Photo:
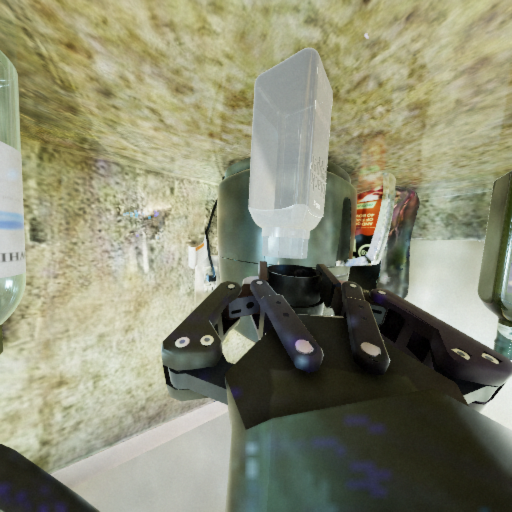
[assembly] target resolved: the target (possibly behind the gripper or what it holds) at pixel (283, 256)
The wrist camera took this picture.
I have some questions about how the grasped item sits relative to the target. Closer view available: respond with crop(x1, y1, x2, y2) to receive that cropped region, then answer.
crop(210, 200, 360, 350)
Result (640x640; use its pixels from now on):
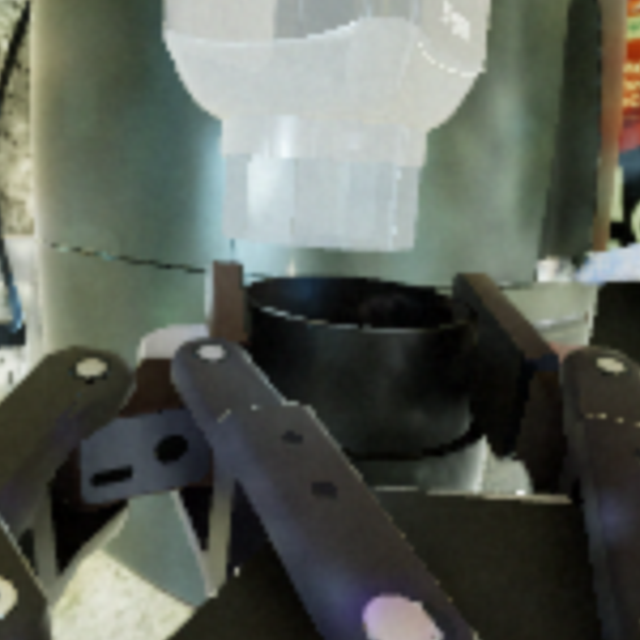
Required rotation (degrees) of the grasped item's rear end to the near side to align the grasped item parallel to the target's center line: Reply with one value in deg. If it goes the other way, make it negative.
5
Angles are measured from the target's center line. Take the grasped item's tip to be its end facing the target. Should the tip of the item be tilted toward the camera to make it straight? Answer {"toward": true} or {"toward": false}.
{"toward": false}
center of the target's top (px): (315, 240)
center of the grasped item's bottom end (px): (355, 297)
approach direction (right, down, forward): [0.06, -1.00, -0.08]
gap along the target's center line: 10 mm
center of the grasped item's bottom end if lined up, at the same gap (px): (312, 286)
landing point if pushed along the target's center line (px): (359, 247)
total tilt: 5°
